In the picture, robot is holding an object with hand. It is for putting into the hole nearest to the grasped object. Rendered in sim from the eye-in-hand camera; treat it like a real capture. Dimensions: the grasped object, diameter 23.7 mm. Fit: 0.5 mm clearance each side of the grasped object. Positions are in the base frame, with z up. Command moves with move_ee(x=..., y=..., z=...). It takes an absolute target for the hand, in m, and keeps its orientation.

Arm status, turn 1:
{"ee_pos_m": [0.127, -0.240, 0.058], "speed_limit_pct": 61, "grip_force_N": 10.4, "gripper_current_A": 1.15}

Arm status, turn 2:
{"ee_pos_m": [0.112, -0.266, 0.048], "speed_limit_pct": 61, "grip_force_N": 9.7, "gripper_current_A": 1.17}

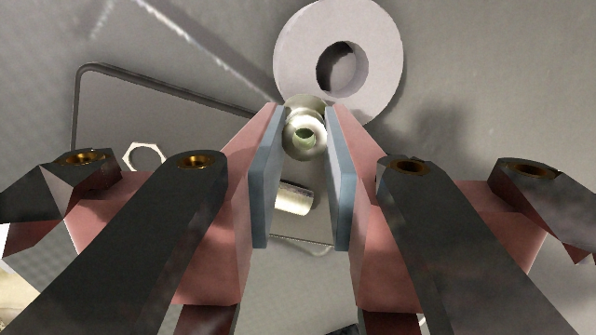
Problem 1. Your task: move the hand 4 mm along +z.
move_ee(x=0.112, y=-0.266, z=0.052)

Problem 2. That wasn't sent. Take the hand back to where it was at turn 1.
move_ee(x=0.127, y=-0.240, z=0.058)
